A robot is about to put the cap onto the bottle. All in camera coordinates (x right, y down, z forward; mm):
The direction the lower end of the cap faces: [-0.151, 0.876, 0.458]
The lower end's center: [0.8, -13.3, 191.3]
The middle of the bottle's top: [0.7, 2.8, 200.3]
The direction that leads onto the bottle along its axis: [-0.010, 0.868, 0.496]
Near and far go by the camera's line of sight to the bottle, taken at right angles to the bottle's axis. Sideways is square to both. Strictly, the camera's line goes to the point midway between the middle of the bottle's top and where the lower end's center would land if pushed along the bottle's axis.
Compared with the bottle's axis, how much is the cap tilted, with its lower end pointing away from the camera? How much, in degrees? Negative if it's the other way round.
-2

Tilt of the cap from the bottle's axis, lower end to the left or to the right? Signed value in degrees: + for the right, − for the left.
-8

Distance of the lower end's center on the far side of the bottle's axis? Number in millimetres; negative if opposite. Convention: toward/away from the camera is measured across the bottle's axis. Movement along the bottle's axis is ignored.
+0.1
